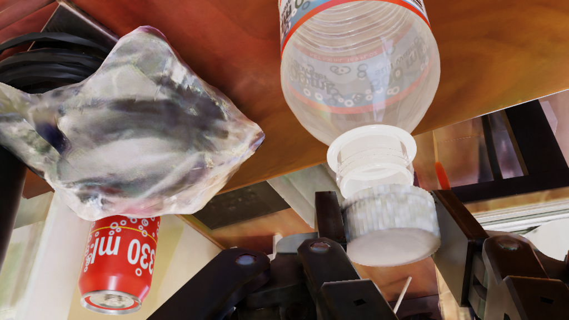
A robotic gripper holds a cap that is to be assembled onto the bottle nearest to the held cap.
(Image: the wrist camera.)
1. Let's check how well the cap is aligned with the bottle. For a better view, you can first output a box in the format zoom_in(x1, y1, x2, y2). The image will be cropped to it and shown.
zoom_in(300, 80, 500, 280)
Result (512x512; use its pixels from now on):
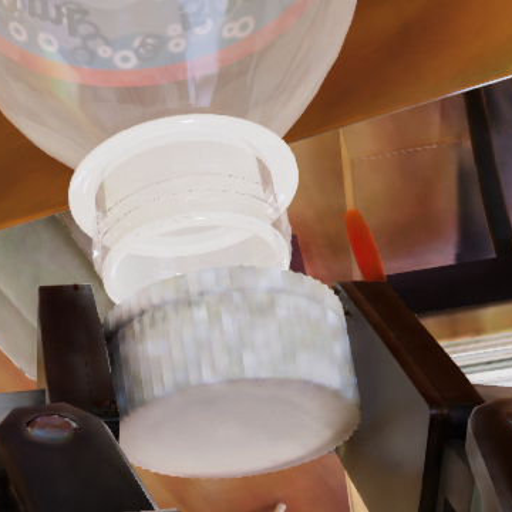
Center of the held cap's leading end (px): [218, 326]
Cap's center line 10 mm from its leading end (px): [230, 398]
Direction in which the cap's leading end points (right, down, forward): [-0.03, -0.82, 0.57]
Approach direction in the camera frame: [-0.02, -0.80, 0.59]
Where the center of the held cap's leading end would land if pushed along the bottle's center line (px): [206, 251]
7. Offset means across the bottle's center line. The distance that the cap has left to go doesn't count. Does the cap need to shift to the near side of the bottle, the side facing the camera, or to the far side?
far
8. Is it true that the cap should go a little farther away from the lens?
Yes
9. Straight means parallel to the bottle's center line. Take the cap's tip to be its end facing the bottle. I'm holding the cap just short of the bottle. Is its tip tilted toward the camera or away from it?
Toward the camera.
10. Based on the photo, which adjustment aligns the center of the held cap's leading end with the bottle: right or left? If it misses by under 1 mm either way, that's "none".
Left
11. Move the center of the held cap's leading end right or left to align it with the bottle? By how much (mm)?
Left, 2 mm
